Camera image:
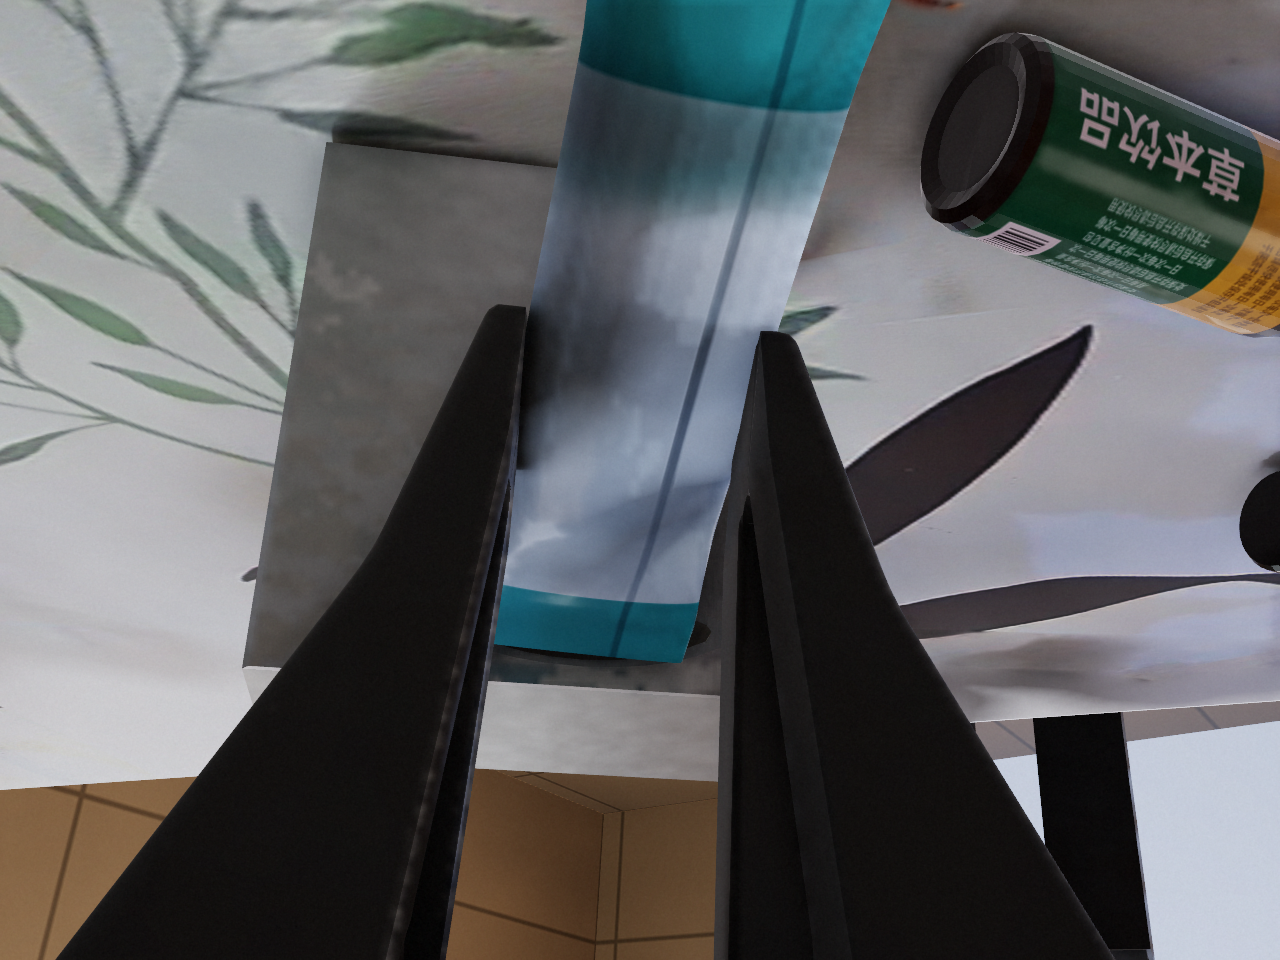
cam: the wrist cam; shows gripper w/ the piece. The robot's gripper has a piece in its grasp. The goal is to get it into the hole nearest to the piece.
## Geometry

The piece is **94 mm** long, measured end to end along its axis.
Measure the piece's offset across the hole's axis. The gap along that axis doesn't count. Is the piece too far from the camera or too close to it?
Too close to the camera, by 4.1 mm.

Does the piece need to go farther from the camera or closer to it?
Farther from the camera, by 4.1 mm.

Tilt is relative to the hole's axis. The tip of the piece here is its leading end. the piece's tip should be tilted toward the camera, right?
no
